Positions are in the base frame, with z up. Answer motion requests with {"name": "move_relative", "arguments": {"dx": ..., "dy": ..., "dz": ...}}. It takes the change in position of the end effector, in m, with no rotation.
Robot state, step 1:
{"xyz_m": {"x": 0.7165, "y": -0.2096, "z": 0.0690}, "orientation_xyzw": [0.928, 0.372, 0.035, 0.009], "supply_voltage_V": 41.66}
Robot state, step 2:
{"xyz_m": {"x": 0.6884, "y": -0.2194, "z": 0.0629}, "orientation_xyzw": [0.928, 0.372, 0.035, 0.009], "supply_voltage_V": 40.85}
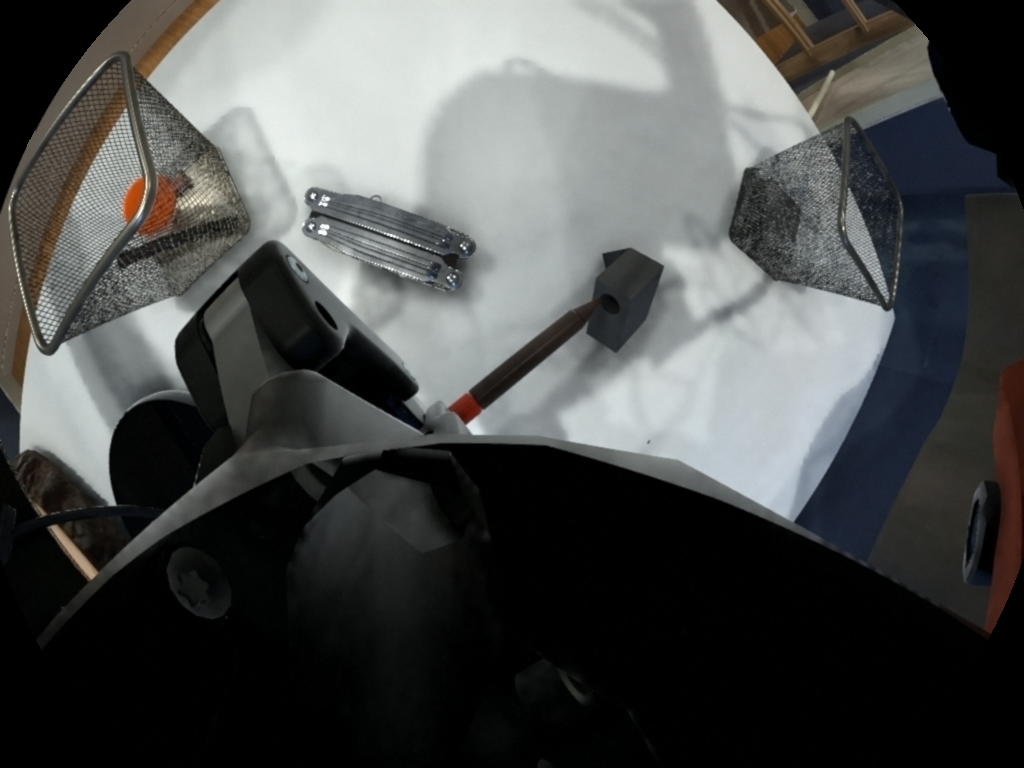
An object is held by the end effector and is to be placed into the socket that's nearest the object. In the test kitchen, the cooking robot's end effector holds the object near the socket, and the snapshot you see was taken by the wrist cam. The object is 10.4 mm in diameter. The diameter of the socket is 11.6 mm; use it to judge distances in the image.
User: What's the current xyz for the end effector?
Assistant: {"x": 0.6884, "y": -0.2194, "z": 0.0629}
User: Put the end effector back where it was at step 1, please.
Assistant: {"name": "move_relative", "arguments": {"dx": 0.0281, "dy": 0.0098, "dz": 0.0061}}
